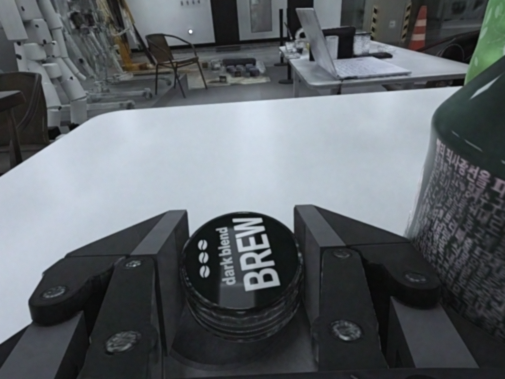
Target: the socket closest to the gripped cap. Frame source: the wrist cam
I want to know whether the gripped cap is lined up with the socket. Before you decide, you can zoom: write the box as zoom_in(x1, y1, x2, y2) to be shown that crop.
zoom_in(100, 109, 370, 379)
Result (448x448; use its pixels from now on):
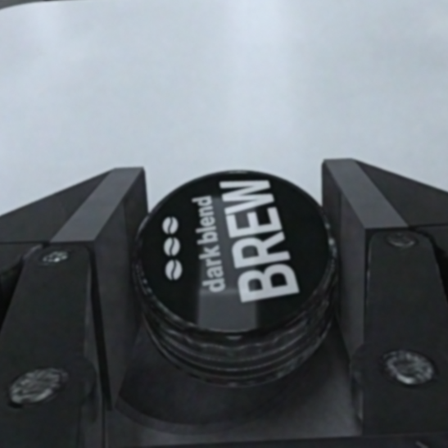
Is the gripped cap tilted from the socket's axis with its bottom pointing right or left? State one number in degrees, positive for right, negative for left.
0
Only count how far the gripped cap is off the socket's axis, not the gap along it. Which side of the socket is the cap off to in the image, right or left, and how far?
Right, 7.3 mm
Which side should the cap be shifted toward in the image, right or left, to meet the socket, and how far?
Left, 7.3 mm
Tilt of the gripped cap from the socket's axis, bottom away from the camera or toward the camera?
away
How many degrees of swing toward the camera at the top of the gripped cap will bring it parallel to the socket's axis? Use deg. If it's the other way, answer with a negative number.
-13
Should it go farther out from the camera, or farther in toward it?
Farther out from the camera, 1.6 mm.
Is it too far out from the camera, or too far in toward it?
Too far in toward the camera, 1.6 mm.
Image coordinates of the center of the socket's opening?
(207, 320)
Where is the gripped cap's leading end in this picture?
(238, 292)
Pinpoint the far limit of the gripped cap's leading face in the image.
(226, 219)
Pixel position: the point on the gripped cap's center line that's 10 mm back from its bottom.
(236, 264)
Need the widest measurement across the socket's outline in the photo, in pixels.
216
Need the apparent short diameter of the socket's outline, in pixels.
171
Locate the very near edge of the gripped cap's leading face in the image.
(255, 388)
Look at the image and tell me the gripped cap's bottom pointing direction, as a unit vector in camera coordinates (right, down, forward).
[0.03, 0.74, 0.67]
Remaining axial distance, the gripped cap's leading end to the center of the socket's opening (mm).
8.2 mm
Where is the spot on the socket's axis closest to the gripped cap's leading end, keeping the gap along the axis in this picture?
(202, 292)
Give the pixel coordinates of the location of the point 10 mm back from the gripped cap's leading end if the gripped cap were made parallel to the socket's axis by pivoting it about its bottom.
(234, 255)
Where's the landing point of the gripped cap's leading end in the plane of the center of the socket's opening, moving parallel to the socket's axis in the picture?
(242, 320)
